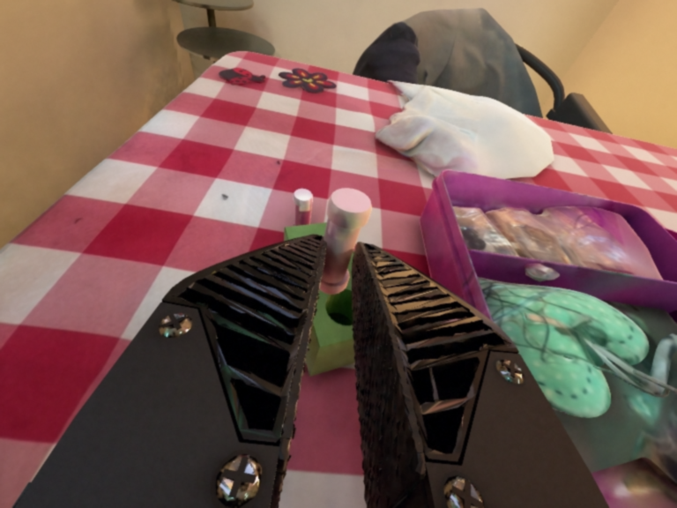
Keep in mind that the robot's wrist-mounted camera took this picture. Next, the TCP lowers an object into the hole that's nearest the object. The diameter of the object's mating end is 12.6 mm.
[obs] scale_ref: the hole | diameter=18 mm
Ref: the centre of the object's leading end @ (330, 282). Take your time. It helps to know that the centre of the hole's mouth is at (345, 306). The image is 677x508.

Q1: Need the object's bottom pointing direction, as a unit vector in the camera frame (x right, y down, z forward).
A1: [-0.17, 0.67, 0.73]
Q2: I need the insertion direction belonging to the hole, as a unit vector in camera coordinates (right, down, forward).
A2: [-0.18, 0.62, 0.76]
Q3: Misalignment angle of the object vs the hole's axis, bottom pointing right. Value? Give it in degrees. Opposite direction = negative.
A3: 1
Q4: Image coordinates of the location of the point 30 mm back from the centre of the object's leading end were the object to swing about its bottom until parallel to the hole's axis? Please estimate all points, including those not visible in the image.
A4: (346, 228)
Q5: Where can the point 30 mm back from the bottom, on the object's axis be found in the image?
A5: (345, 224)
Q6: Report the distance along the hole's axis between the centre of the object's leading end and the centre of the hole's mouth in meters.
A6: 0.0190 m
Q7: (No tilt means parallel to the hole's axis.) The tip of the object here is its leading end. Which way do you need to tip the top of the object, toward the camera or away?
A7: toward
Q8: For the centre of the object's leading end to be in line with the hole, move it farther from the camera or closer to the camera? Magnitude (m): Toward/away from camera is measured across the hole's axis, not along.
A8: farther, 0.0033 m
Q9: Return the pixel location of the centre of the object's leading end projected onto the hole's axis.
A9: (355, 283)
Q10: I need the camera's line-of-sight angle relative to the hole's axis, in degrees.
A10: 30°
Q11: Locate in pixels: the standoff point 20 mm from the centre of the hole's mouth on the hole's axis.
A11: (355, 282)
